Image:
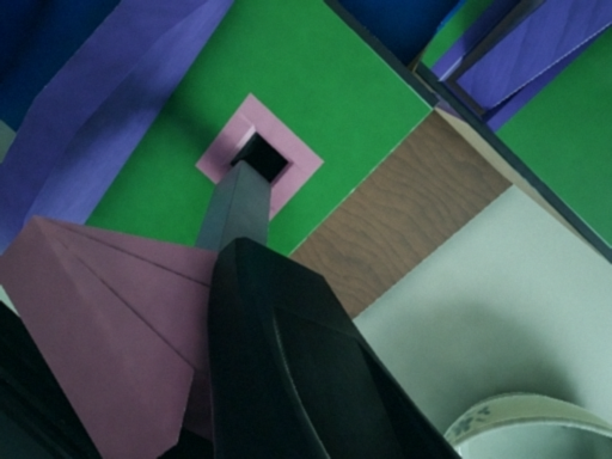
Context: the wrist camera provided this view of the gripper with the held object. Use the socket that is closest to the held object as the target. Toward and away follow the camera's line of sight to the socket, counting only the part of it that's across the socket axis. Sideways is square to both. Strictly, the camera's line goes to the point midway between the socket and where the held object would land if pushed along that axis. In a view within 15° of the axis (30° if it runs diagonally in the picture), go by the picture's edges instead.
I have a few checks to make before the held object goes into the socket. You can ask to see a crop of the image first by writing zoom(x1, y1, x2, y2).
zoom(130, 90, 320, 280)
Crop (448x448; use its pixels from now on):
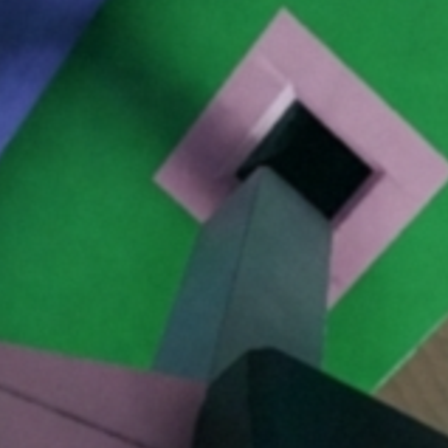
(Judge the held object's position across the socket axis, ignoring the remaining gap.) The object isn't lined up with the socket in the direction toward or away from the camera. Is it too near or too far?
Too far
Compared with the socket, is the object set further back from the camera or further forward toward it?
Further back
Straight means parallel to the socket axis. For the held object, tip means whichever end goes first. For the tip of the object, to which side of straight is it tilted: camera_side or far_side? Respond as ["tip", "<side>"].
["tip", "far_side"]
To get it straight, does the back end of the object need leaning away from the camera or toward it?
Away from the camera
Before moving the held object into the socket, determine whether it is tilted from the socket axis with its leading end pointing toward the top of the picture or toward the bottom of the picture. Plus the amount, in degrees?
17.5 degrees up
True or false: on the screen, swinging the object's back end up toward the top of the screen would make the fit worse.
False
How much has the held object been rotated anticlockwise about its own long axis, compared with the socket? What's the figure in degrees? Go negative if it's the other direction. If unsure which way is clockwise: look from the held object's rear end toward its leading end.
-5.3
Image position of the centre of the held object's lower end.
x=270, y=211
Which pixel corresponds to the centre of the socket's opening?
x=299, y=174
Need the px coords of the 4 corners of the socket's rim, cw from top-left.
x=291, y=89, x=380, y=172, x=307, y=255, x=221, y=176
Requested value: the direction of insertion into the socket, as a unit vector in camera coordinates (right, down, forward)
[0.20, -0.32, 0.93]
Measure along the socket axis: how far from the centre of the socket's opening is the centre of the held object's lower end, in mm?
1.7 mm
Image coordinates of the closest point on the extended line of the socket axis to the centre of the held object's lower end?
x=294, y=177
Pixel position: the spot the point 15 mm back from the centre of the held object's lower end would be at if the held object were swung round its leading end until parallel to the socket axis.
x=216, y=246
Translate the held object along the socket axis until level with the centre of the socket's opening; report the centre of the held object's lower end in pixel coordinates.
x=275, y=208
